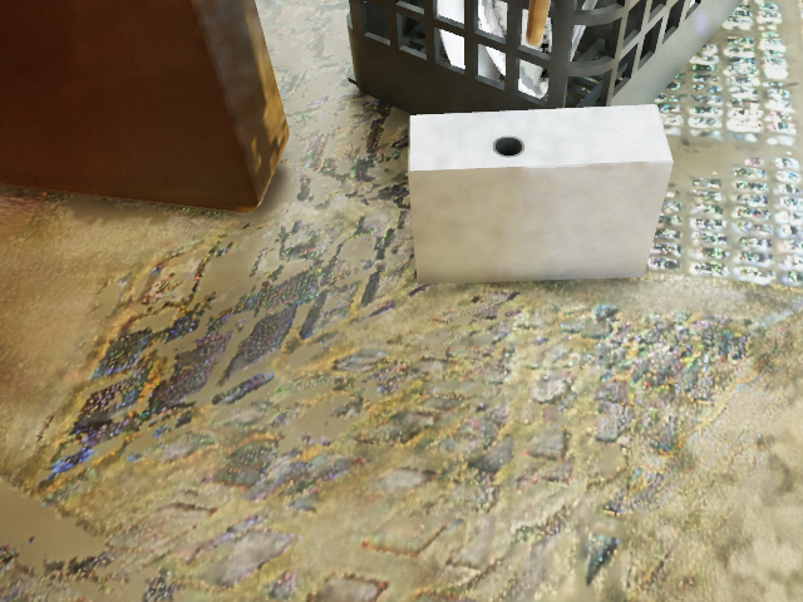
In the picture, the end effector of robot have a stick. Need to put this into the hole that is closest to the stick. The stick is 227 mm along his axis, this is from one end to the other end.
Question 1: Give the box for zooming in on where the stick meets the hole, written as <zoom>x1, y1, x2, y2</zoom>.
<zoom>430, 0, 640, 210</zoom>
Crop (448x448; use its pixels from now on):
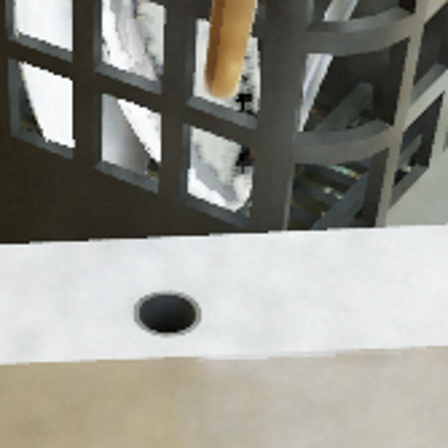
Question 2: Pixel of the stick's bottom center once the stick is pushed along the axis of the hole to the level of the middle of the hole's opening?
[204, 325]
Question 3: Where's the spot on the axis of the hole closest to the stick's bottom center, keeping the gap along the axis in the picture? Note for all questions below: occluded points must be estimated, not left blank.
[178, 76]
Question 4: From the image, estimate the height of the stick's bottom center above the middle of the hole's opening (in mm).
28.2
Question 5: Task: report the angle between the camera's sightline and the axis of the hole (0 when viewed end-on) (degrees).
49
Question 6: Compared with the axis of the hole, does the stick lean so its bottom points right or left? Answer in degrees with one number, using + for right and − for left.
-5
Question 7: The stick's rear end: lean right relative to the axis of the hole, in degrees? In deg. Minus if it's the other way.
5
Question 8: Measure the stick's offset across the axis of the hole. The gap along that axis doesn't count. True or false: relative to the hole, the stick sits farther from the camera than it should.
False
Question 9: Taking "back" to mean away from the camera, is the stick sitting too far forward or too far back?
too far forward
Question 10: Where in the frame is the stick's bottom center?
[220, 87]
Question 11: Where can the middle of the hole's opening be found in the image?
[167, 313]
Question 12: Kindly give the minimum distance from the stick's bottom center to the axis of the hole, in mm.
4.2
